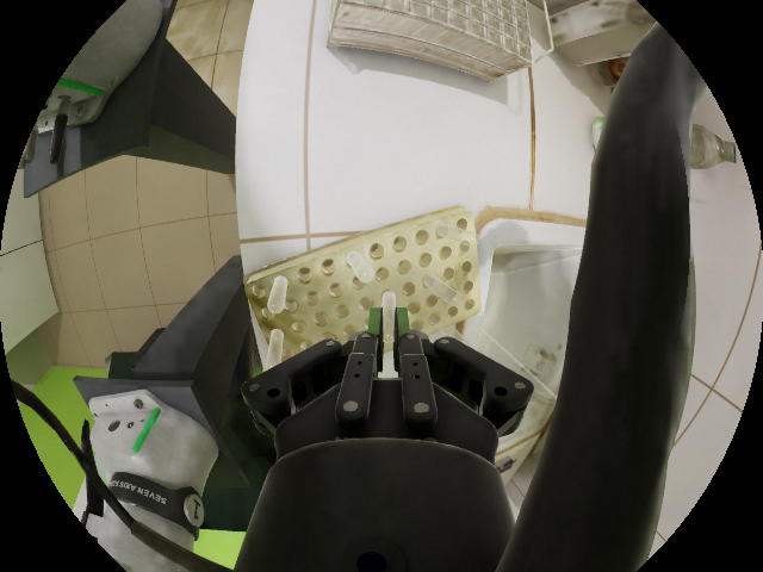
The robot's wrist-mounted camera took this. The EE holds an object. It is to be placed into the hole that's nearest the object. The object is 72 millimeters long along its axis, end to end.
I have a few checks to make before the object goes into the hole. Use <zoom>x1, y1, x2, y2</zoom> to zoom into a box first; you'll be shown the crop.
<zoom>310, 240, 430, 360</zoom>
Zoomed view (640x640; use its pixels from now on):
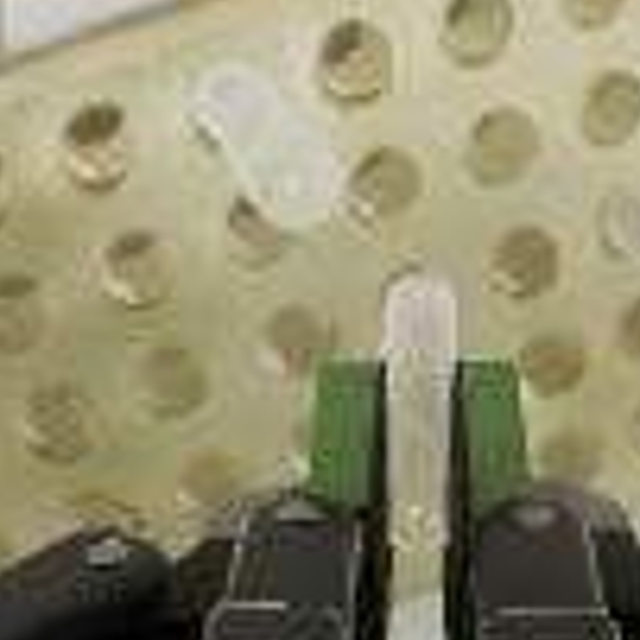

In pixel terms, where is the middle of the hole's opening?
(413, 298)

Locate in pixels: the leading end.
(420, 304)

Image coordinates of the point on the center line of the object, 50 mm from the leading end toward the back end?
(418, 445)

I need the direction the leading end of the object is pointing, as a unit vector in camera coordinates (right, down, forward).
[0.03, -0.34, 0.94]

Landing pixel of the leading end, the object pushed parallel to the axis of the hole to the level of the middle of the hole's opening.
(415, 298)

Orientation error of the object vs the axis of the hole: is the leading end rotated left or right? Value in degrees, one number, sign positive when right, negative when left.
+18

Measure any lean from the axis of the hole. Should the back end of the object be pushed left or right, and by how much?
Right, 18°
